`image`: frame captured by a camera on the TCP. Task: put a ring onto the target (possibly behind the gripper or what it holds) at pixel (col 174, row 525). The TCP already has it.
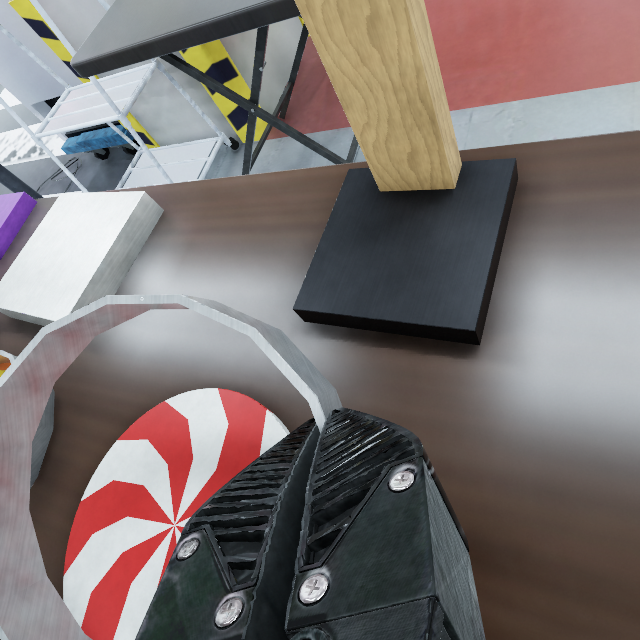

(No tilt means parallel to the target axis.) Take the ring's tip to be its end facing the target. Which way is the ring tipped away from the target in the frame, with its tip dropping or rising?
rising
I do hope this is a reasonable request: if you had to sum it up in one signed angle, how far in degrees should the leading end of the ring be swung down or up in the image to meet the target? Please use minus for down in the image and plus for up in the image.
-24.7°
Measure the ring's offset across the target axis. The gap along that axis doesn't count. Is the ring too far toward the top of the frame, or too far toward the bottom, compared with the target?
Too far toward the top
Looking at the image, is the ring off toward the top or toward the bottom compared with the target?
It's off toward the top of the image.
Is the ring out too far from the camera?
No
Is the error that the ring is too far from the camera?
No
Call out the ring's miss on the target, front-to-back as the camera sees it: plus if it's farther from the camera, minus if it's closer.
-31 mm
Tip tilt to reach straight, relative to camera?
13.1° toward the camera.
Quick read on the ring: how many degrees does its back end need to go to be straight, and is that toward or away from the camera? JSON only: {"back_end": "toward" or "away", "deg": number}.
{"back_end": "away", "deg": 13.1}
